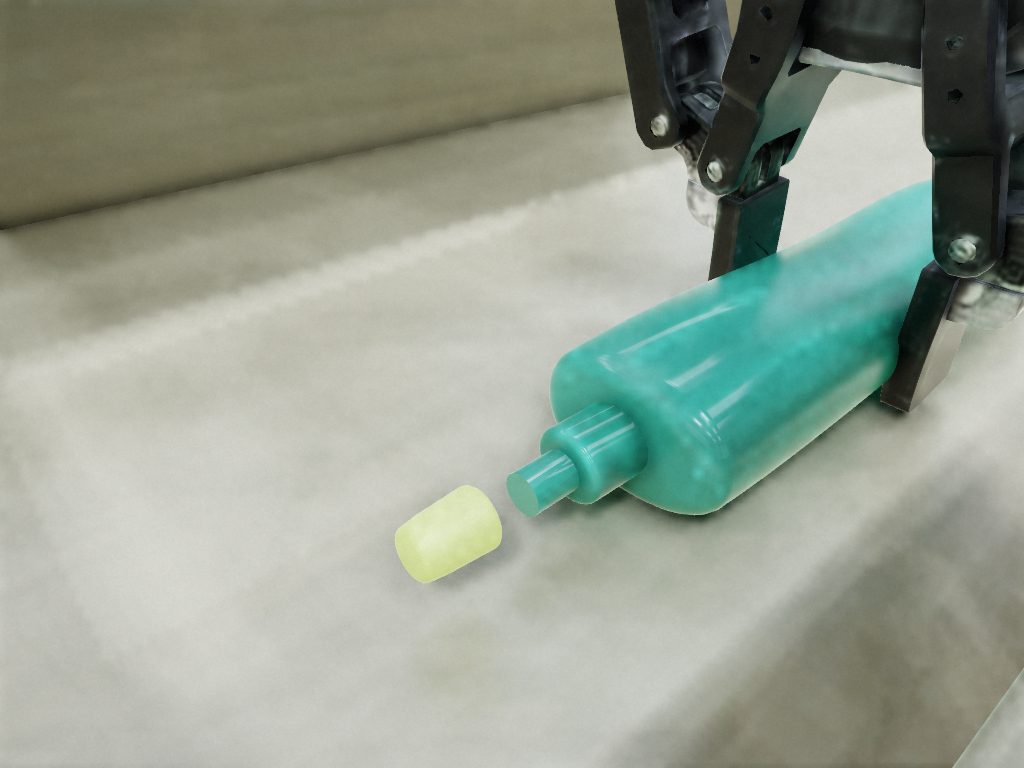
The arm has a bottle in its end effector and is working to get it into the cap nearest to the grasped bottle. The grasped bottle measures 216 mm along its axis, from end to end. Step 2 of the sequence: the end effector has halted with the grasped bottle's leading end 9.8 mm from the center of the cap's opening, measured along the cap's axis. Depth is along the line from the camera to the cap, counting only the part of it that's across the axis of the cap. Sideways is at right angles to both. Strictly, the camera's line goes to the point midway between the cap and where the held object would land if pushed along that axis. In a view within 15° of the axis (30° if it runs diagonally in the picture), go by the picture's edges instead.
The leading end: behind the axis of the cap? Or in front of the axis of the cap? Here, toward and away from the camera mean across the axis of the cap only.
behind

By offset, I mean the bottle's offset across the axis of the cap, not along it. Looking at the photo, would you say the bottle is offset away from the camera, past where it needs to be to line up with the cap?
Yes

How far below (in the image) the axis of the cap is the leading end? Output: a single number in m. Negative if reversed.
0.0005

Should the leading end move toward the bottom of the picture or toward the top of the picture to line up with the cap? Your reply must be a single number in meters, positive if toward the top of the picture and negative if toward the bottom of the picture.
0.0005

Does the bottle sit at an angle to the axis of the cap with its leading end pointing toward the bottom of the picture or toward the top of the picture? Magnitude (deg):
down, 1°

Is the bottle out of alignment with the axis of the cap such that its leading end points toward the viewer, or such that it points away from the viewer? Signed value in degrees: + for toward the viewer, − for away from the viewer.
-1

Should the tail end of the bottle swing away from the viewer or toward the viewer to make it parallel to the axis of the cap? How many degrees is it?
away, 1°

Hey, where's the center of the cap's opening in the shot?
(481, 514)

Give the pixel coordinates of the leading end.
(522, 495)

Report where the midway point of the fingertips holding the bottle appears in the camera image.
(815, 353)

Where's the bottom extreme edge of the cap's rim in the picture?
(496, 540)

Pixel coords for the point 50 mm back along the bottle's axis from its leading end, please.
(695, 389)

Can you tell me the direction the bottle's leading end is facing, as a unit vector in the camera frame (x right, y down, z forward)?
[-0.75, 0.37, -0.54]

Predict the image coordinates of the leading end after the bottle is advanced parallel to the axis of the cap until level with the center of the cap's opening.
(479, 519)

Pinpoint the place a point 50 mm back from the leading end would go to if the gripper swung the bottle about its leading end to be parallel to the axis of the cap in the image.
(694, 393)
